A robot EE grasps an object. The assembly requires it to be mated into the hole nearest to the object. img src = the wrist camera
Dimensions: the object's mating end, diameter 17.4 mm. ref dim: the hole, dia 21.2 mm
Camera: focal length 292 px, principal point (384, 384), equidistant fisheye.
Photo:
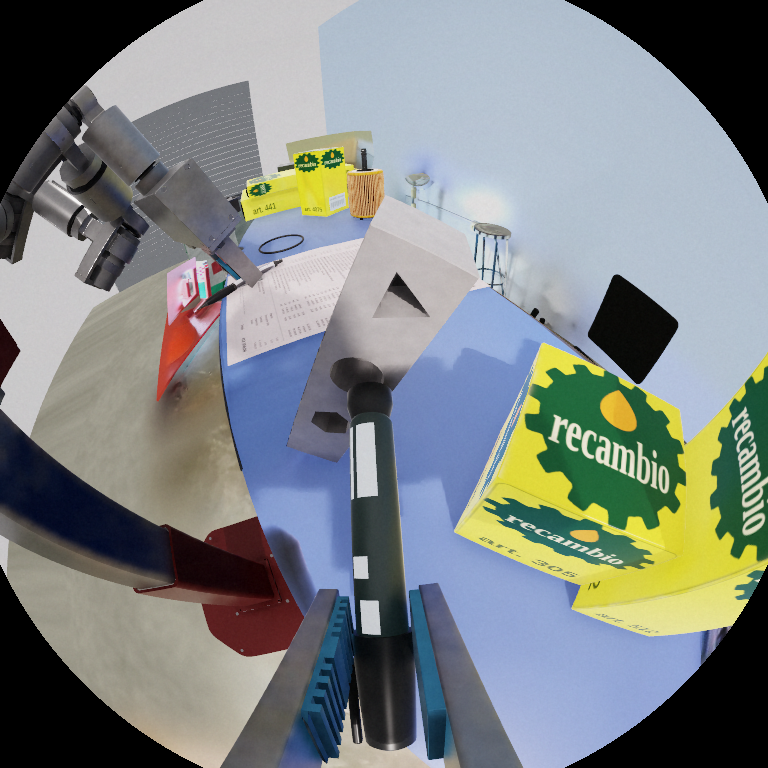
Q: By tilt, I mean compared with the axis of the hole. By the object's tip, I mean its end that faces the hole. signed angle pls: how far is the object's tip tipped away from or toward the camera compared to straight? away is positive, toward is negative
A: -4°
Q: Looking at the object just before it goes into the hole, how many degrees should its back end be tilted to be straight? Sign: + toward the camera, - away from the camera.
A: +4°
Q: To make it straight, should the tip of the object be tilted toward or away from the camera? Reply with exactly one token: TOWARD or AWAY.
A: AWAY
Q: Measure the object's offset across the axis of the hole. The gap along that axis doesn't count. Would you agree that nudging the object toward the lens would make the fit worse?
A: No
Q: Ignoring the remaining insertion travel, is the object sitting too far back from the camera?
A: Yes.
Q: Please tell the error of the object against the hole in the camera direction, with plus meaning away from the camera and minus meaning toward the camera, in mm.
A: +4.5 mm
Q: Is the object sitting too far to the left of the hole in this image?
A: No
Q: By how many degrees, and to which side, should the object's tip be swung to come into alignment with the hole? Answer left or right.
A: 11 degrees, right
